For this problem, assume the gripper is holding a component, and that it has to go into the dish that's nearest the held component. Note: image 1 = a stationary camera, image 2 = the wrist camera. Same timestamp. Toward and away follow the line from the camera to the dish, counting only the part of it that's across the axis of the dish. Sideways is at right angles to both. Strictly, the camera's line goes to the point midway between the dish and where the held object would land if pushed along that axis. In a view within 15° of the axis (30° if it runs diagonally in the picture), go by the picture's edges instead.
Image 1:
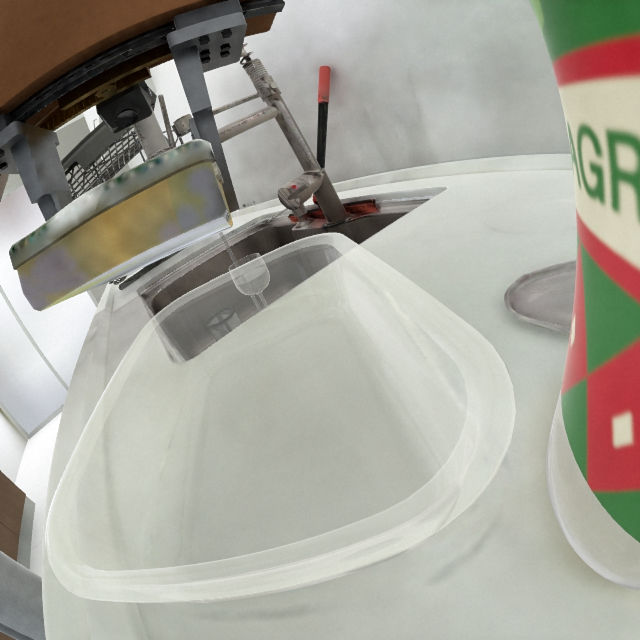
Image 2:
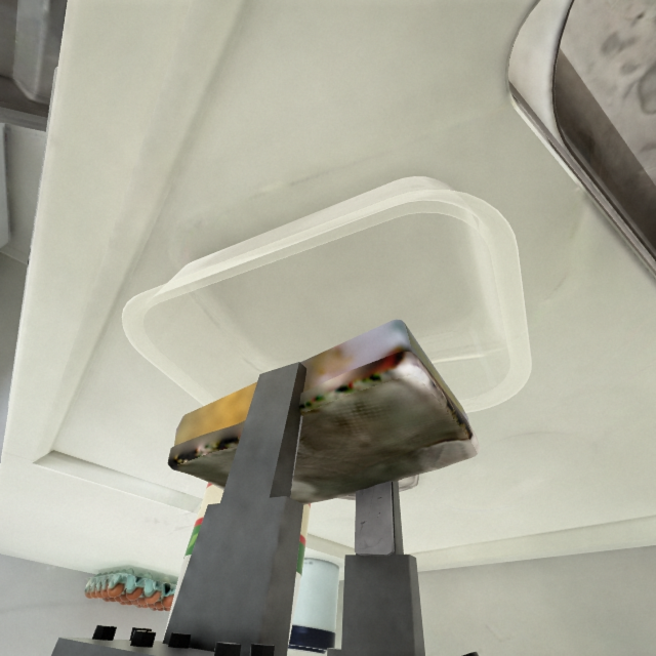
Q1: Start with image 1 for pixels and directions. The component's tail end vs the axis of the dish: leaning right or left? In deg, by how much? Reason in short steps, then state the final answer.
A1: Leading end at [158, 255]
20 mm back along its center line: [140, 208]
If it were straight, that would be at [135, 210]
The difference has a component of 5.9 px right
At about 2.61 px/mm, that's 5.9 / 2.61 = 2.3 mm
Its tail end leans asin(2.3 / 20) = 7° that way, so its leading end points left
Final answer: right, 7 degrees

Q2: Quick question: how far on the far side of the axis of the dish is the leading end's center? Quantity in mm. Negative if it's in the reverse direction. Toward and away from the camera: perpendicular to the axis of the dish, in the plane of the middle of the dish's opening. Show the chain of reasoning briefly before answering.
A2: Image 1: leading end at [158, 255], dish at [223, 332]
Image 2: leading end at [325, 409], dish at [322, 361]
Let g be the gap along the axis, d the offset away from image 1's camera, and s the offset to the right in image 1
s ≈ -6.6 mm
In image 1 it looks 38.9 mm out along the axis: 0.93 g + 0.37 d + 0.01 s = 38.9
In image 2 it looks 18.4 mm out along the axis: 0.78 g - 0.48 d + 0.39 s = 18.4
Solving: g = 36.0 mm, d = 14.8 mm
Final answer: 14.8

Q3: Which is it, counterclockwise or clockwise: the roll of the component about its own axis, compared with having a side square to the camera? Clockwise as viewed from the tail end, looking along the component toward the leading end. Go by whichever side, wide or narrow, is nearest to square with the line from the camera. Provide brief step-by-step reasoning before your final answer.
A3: Across its leading end, its midline runs from [94, 288] to [233, 222]
Square to the camera, that would run from [87, 291] to [231, 224]
So it's rolled about 15° clockwise
Final answer: clockwise

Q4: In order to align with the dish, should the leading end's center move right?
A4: yes

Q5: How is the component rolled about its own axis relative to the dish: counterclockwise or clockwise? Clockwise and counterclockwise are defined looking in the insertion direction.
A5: counterclockwise

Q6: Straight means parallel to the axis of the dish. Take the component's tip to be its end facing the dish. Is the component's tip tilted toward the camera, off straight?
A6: Yes.

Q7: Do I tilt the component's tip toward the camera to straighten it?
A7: No.

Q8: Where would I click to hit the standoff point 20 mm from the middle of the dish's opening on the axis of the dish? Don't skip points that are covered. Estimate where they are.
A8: [197, 287]

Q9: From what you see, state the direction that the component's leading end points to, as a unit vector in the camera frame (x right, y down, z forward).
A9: [0.32, 0.89, 0.33]

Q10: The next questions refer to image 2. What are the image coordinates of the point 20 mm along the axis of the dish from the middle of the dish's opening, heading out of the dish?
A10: [317, 395]

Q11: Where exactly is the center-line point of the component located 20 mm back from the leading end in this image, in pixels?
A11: [328, 459]

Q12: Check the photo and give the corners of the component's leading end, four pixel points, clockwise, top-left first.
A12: [178, 411], [402, 312], [463, 407], [280, 467]

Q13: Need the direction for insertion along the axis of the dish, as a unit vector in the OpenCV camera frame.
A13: [0.11, -0.71, 0.69]

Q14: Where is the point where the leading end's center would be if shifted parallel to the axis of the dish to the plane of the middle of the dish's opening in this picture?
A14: [334, 341]

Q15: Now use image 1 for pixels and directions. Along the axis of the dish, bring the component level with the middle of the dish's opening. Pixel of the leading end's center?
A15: [202, 330]

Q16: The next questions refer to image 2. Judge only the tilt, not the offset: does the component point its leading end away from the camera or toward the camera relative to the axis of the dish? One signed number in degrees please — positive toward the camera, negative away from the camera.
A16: -1

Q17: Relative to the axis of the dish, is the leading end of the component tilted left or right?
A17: left

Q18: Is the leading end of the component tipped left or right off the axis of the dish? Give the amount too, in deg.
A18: left, 9 degrees
